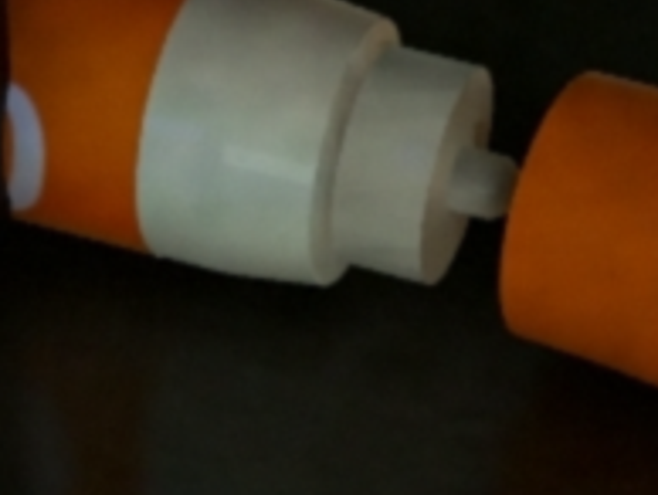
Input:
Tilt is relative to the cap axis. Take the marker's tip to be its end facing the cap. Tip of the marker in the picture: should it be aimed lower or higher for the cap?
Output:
lower
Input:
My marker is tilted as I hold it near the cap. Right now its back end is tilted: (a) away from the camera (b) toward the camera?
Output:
b
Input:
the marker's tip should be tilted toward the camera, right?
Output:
yes
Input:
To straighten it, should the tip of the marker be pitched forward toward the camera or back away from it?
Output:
The tip should be pitched forward toward the camera.
